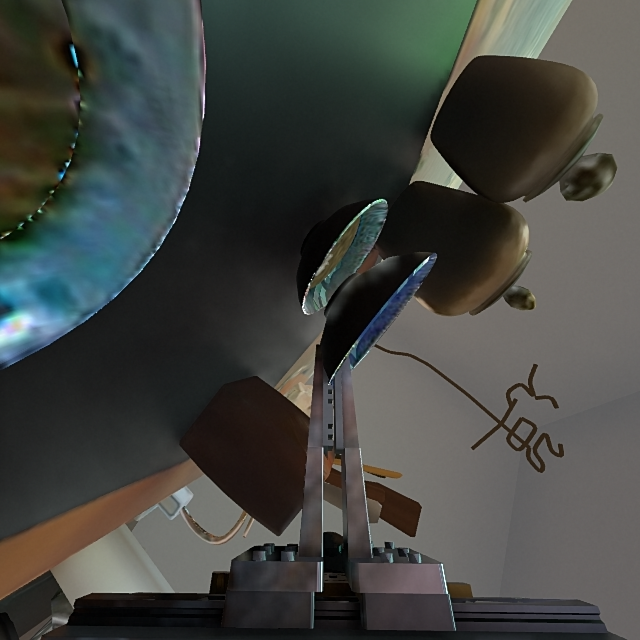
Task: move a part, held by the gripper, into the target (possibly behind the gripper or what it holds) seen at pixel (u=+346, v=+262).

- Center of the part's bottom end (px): [341, 295]
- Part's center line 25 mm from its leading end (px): [379, 323]
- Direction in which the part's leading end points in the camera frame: [-0.75, -0.61, 0.27]
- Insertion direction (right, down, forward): [-0.77, -0.61, 0.20]
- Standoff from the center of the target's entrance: 16 mm
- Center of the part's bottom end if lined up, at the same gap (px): [366, 277]
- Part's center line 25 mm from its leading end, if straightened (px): [379, 323]
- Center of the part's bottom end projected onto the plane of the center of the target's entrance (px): [318, 277]
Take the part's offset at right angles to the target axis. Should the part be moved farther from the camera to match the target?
Yes
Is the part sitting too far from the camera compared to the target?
No
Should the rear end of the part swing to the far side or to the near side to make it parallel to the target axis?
Far side
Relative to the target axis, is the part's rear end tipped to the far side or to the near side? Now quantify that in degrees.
Near side, 4°
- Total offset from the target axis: 35 mm
